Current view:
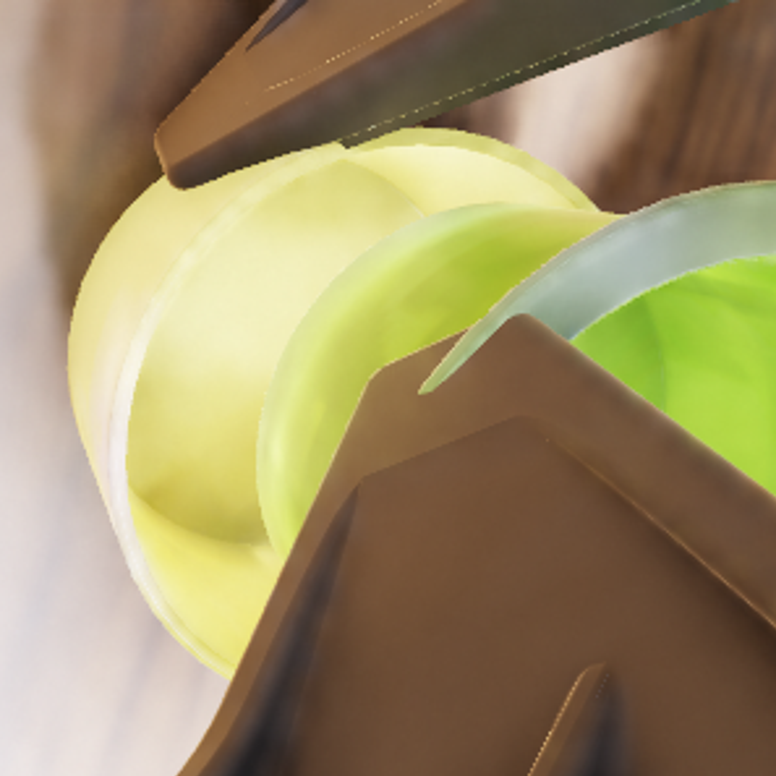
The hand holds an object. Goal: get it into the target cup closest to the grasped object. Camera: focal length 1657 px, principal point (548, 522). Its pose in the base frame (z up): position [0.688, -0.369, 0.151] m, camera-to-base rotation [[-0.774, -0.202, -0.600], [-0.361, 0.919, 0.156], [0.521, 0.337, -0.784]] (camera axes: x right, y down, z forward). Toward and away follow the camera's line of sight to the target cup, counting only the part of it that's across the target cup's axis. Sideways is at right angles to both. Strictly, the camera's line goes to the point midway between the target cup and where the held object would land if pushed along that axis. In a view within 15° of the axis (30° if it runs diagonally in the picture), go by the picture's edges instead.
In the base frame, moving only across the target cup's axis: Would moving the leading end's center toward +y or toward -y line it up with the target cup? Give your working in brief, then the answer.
Move toward the bottom of the picture ≈ 3.3 mm, along [0.23, 0.97, 0.00]
Move away from the viewer ≈ -1.2 mm, along [-0.97, 0.23, 0.00]
y: 3.3 × 0.97 + -1.2 × 0.23 = 2.9 mm
Answer: +y
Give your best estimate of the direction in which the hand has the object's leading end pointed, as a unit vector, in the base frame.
[-0.01, -0.04, -1.00]
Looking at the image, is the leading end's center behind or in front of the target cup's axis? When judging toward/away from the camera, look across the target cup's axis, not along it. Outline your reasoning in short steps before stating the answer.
Leading end at (476, 432), target cup at (406, 435)
Gap along the axis ≈ 6.9 mm
Pushed straight in, it lands at (437, 409)
Its miss has a component of 11.8 px away from the viewer
Scale that way ≈ 9.82 px/mm
Offset = 11.8 / 9.82 = 1.2 mm
Answer: behind
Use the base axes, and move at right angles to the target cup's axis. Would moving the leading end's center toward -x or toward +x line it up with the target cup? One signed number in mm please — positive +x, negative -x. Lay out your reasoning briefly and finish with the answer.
Move toward the bottom of the picture ≈ 3.3 mm, along [0.23, 0.97, 0.00]
Move away from the viewer ≈ -1.2 mm, along [-0.97, 0.23, 0.00]
x: 3.3 × 0.23 + -1.2 × -0.97 = 1.9 mm
Answer: +1.9
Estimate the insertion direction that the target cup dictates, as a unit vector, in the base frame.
[0.00, 0.00, -1.00]
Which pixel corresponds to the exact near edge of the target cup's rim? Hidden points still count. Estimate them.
(175, 292)
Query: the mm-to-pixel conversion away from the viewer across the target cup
9.9
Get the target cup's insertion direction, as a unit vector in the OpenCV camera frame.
[-0.52, -0.34, 0.78]
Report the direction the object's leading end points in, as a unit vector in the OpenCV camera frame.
[-0.50, -0.37, 0.78]
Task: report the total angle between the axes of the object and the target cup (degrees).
2°
